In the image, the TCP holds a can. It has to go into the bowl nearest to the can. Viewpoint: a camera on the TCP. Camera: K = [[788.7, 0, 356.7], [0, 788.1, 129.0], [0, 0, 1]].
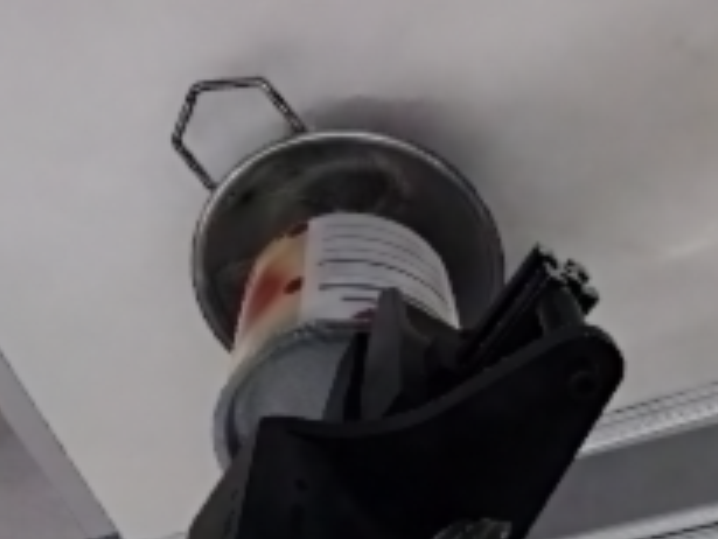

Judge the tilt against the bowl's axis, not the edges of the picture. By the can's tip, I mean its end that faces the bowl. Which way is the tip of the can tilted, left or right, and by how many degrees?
Left, 4.0 degrees

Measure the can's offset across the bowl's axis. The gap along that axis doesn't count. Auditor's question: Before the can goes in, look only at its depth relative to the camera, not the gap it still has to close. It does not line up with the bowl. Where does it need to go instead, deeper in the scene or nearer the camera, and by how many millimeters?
Nearer the camera, 5.0 mm

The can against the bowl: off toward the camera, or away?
away

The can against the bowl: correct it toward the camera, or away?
toward the camera
